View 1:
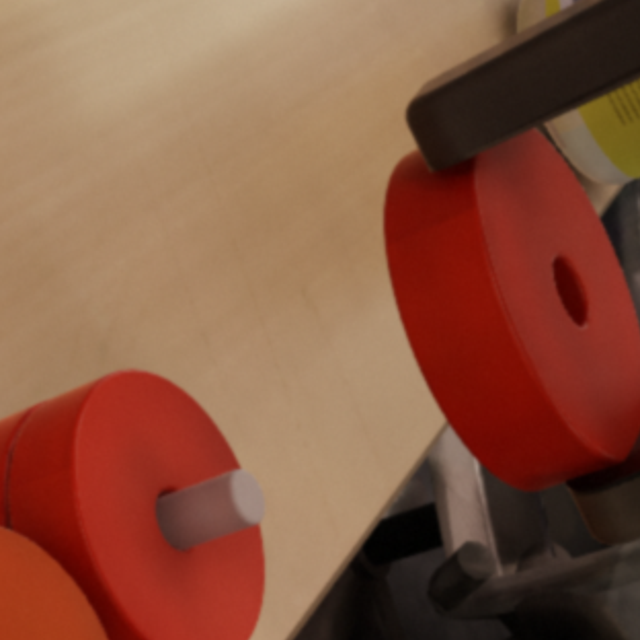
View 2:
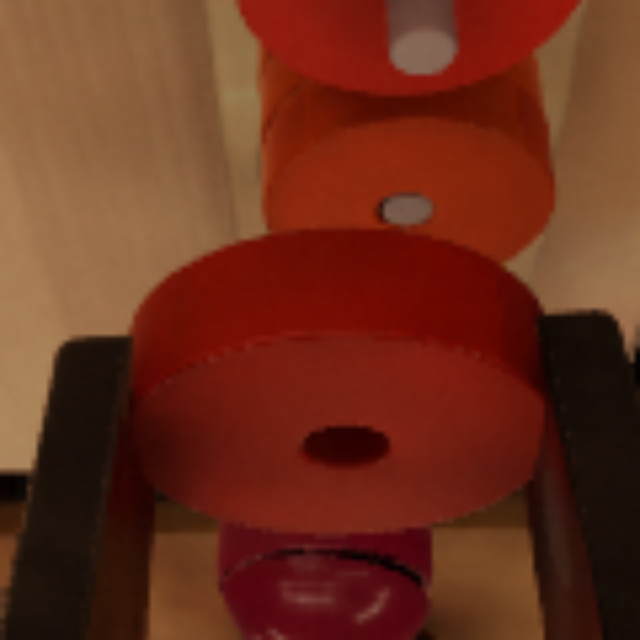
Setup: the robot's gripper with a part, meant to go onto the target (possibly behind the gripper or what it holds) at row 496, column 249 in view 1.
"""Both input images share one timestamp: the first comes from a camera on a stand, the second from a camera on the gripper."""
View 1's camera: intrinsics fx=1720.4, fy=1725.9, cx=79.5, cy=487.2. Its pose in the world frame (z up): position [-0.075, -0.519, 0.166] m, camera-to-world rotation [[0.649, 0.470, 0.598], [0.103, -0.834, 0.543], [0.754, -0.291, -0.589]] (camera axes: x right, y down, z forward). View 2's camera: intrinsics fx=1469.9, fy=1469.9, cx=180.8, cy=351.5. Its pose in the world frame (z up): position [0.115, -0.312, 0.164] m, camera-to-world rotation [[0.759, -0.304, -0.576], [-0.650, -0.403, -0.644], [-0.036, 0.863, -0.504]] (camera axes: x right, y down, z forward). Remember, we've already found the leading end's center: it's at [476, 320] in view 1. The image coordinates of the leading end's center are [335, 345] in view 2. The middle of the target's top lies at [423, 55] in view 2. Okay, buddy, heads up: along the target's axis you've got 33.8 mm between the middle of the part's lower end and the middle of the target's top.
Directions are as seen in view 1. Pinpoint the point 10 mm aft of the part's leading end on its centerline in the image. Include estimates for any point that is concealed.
[566, 285]

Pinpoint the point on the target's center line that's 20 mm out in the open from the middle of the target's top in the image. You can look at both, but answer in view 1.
[399, 442]

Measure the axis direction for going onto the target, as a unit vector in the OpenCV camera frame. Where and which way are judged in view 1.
[-0.75, 0.29, 0.59]

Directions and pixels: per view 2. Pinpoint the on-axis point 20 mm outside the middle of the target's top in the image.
[433, 218]

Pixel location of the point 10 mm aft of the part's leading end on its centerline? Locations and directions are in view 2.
[337, 445]

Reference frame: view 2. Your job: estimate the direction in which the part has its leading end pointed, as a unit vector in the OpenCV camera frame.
[0.03, -0.86, 0.51]

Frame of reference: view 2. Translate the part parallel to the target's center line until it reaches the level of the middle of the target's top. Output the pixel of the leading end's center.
[329, 56]

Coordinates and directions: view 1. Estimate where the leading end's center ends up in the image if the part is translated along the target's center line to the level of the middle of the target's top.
[213, 423]

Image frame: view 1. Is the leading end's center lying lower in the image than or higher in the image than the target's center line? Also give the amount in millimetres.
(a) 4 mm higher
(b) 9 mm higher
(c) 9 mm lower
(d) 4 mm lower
b

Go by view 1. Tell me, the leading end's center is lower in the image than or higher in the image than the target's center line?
Higher

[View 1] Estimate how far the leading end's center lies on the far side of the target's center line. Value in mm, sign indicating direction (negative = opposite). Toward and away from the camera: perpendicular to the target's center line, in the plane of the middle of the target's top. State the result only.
-2

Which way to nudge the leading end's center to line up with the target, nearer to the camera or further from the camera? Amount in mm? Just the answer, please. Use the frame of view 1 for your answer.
2 mm further

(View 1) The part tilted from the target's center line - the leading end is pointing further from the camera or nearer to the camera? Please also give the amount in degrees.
1° nearer
